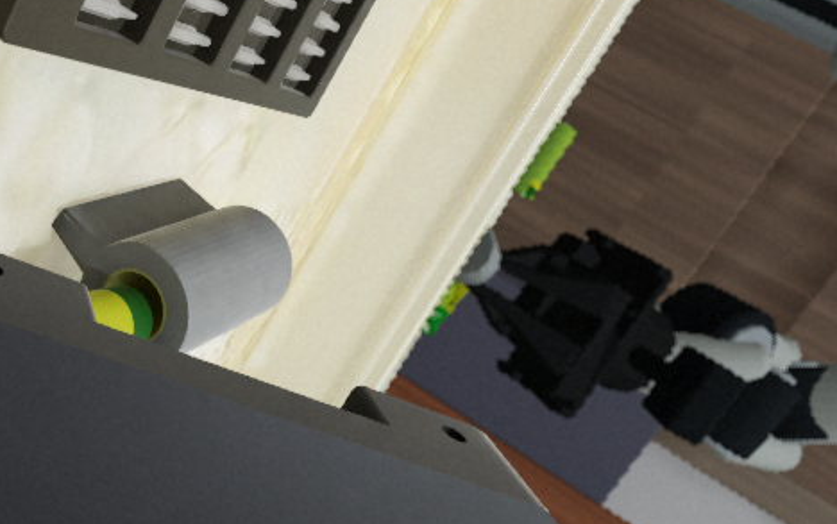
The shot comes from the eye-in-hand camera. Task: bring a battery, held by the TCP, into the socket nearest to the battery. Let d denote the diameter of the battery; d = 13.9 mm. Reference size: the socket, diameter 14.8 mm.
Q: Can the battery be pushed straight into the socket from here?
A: Not yet. Swing the battery's rear end 5° toward the bottom of the picture, pivoting on its leading end. Move the battery 1.5 mm toward the top of the picture and 2.2 mm toward the viewer. Then guide it straight in.
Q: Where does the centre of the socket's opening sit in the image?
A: [132, 307]
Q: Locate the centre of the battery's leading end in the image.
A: [124, 318]
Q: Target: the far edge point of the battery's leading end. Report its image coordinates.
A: [99, 328]
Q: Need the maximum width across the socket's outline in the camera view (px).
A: 73 px
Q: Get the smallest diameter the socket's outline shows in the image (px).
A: 59 px
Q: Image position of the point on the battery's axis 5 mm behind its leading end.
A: [111, 321]
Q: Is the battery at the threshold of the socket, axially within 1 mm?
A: Yes
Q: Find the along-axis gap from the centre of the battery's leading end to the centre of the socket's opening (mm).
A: 0.9 mm
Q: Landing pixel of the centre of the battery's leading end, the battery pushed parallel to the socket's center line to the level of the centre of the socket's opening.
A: [127, 317]
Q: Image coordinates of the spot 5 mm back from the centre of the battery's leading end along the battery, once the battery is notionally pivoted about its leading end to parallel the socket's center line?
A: [111, 324]
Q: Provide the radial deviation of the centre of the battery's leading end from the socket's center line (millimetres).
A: 2.6 mm
